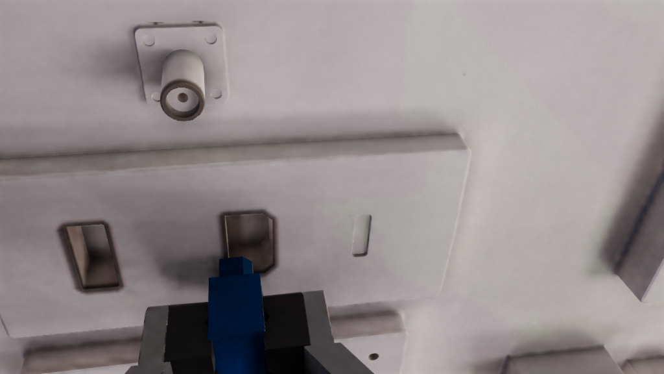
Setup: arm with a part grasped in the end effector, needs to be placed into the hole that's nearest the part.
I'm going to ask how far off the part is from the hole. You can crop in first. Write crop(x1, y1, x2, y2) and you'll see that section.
crop(80, 154, 300, 374)
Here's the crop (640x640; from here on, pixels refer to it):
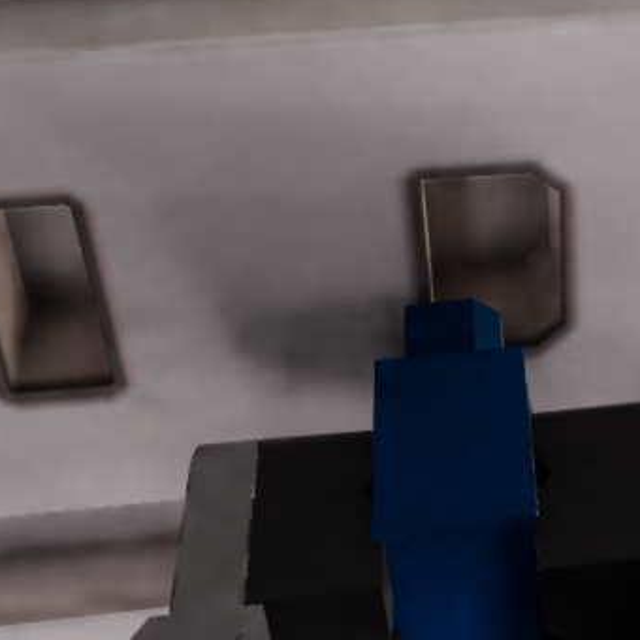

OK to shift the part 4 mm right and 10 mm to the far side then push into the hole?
Not yet. That move goes the wrong way. Twist the part 3° clockwise, as seen from its back end. Move the part 4 mm right and 10 mm to the near side. Then push it straight in.

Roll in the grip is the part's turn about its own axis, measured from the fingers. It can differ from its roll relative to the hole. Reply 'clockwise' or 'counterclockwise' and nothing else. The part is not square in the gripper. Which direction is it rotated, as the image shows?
counterclockwise

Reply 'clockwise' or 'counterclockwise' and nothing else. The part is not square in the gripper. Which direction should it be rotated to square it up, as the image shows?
clockwise

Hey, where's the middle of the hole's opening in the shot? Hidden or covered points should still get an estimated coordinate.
[495, 266]

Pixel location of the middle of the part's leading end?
[461, 368]

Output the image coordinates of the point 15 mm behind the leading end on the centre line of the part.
[467, 501]

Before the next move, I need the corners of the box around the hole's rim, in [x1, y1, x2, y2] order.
[421, 175, 563, 352]

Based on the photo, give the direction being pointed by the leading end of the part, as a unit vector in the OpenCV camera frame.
[-0.16, -0.59, 0.79]

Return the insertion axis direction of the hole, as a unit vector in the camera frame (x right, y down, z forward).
[-0.17, -0.59, 0.79]

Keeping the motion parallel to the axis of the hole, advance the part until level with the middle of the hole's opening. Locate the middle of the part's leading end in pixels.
[460, 356]
